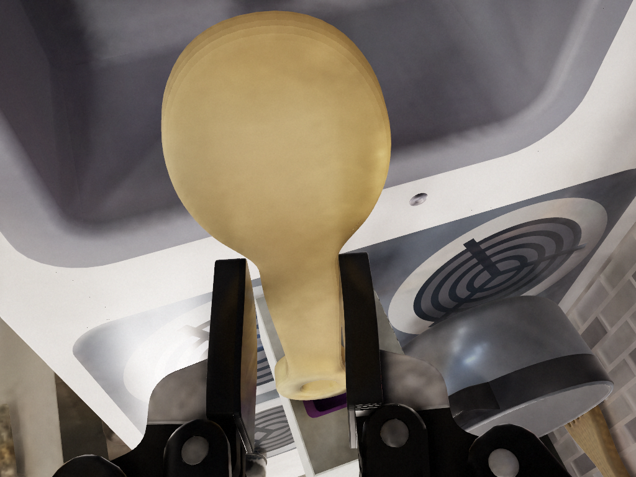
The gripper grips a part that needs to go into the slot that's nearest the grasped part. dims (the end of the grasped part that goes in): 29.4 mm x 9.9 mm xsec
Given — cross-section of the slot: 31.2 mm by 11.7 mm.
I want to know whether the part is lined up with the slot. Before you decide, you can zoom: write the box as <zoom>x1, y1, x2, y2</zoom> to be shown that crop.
<zoom>190, 200, 420, 430</zoom>
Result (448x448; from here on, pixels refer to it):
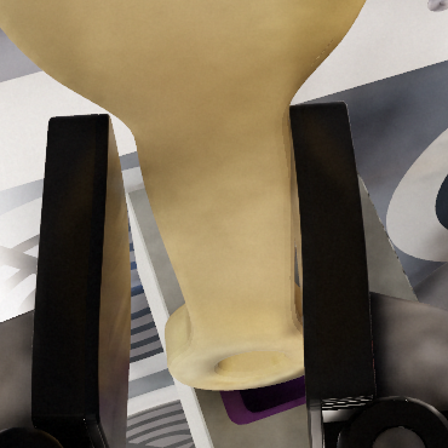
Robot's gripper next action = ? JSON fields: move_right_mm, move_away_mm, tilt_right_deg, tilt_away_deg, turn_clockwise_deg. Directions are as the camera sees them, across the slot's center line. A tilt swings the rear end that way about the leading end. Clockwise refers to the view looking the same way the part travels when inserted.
{"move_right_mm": 11.5, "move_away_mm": 3.2, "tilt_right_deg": 4, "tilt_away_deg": 1, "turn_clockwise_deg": -12}
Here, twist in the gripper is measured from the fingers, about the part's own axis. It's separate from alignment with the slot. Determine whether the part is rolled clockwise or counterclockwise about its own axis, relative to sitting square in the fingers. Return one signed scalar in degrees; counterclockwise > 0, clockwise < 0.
4
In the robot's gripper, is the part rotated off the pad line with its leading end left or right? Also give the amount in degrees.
1° right
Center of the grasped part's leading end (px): [253, 365]
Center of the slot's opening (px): [315, 360]
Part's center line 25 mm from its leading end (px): [245, 316]
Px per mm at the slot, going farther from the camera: 5.1
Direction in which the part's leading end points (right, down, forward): [0.05, 0.54, 0.84]
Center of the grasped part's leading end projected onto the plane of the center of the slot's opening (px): [253, 369]
